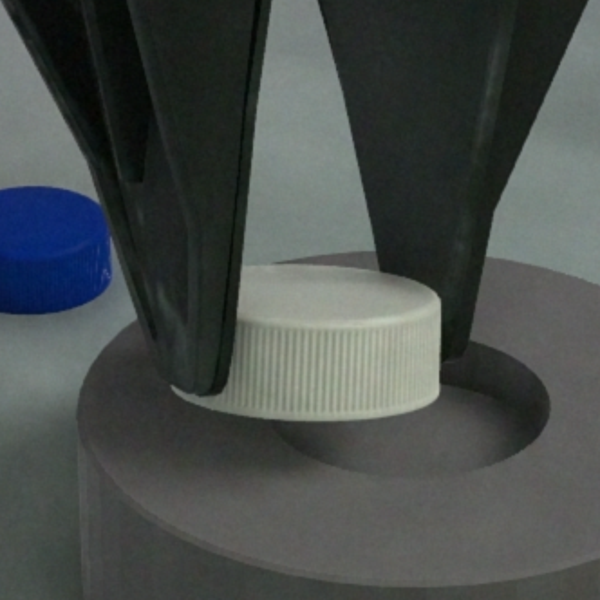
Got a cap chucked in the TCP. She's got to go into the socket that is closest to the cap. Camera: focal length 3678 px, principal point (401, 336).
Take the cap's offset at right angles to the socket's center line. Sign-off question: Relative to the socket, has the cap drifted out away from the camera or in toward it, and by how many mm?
In toward the camera, 9.5 mm

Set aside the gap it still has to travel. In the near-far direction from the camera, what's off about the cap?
It's too near the camera.

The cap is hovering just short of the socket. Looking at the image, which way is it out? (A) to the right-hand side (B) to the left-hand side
B

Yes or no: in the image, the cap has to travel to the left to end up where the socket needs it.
No

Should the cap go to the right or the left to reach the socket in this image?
The right

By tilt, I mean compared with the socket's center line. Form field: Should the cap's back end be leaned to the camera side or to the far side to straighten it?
The back end should be leaned 16° to the camera side.
